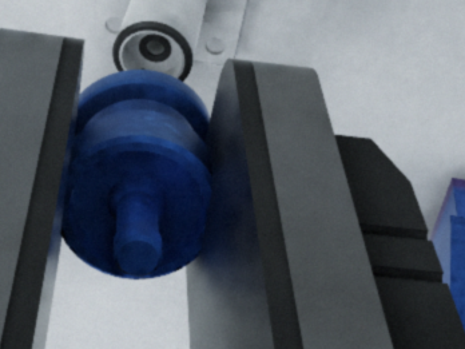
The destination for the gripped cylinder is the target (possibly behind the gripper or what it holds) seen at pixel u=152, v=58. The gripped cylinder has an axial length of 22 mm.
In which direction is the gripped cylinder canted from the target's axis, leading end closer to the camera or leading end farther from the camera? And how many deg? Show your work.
If it were straight, the gripped cylinder would be seen about 38° from end-on
It's seen about 24° from end-on
Its tail end leans 38 - 24 = 14° closer to the camera, so its leading end points farther from the camera
Answer: Farther, 14 degrees

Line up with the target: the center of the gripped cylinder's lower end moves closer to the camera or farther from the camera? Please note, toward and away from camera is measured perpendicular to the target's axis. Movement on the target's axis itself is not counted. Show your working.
Leading end at [137, 136], target at [152, 58]
Gap along the axis ≈ 10.2 mm
Pushed straight on, it lands at [153, 78]
Its miss has a component of 18.8 px farther from the camera
Scale that way ≈ 8.04 px/mm
Offset = 18.8 / 8.04 = 2.3 mm
Answer: Closer

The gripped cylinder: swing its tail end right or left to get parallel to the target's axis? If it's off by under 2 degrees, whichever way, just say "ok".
Left

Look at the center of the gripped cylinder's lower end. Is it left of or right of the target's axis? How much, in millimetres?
Right, 0.8 mm
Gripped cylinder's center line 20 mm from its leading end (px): [138, 242]
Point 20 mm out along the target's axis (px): [115, 179]
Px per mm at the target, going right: 9.7
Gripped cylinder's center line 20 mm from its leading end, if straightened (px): [93, 284]
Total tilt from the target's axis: 16 degrees
